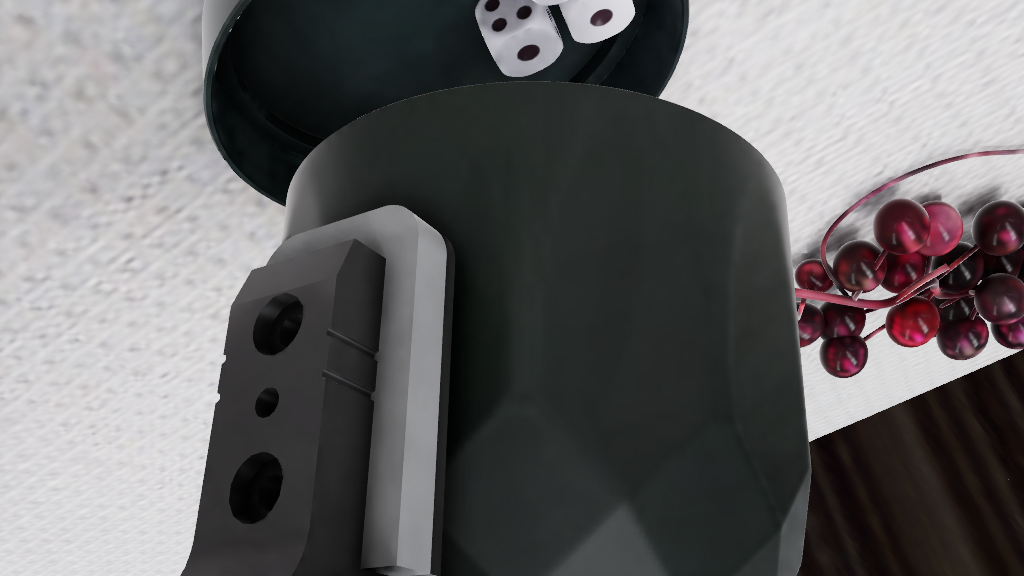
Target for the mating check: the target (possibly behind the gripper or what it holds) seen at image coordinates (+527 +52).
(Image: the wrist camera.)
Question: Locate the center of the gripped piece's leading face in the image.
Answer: x=534, y=235
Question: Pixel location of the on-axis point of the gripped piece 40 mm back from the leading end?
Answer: x=532, y=496
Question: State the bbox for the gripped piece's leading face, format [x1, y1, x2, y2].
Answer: [287, 80, 786, 332]
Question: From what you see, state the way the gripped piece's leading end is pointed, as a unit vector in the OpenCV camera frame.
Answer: [0.02, -0.90, 0.44]
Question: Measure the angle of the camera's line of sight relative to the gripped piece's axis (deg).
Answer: 61°
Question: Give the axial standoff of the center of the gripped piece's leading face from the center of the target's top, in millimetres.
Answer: 35 mm
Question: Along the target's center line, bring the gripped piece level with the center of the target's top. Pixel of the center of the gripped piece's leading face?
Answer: x=477, y=63
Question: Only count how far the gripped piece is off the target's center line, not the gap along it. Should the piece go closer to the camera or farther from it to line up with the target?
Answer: Farther
